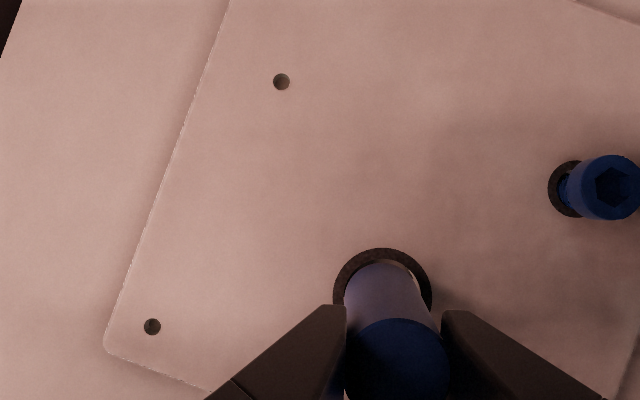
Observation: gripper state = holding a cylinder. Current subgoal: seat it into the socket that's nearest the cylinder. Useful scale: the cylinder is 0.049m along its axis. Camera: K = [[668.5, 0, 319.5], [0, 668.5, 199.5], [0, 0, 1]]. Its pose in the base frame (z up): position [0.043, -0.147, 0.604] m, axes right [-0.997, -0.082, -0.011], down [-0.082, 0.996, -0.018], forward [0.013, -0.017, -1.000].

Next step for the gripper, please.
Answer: Tilt the cylinder's rear end 5.0 deg up in the image, pivoting on its leading end. Then push it straight in.
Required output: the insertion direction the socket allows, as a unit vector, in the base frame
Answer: [0.00, 0.00, -1.00]
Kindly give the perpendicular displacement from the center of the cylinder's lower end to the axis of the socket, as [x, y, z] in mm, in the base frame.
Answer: [-0.5, 0.1, 0.0]
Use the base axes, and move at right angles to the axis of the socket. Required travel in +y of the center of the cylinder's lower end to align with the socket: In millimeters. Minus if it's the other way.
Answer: 0.1
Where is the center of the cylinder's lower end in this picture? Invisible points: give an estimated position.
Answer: (381, 298)
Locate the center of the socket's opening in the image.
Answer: (382, 297)
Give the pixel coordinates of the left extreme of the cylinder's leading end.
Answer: (344, 298)
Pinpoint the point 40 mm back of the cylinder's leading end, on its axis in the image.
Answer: (394, 354)
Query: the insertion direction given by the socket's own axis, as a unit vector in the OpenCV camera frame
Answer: [0.01, 0.02, 1.00]
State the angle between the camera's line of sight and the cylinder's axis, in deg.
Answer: 12.6 deg
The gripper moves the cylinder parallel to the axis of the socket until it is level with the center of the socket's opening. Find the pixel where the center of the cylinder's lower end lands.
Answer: (380, 297)
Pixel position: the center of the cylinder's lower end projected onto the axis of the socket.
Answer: (383, 299)
